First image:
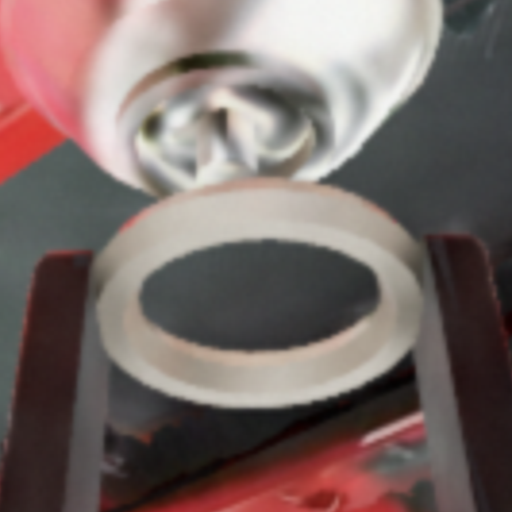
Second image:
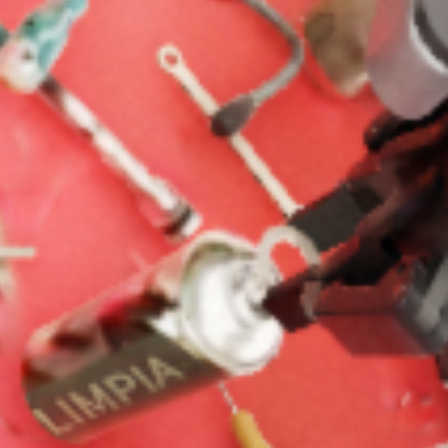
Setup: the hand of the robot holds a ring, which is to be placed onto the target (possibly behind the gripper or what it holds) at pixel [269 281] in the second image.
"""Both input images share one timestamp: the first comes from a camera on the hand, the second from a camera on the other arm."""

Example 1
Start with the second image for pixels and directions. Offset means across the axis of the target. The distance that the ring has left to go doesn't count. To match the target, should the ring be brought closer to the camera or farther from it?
Farther
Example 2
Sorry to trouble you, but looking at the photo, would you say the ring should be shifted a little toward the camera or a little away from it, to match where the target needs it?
away
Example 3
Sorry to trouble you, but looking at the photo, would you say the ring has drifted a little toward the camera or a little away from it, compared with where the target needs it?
toward
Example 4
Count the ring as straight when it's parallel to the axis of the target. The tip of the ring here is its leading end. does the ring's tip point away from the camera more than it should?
no
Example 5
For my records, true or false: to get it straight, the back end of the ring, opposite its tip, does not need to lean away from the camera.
True
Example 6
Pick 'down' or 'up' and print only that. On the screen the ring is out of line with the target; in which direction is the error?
down
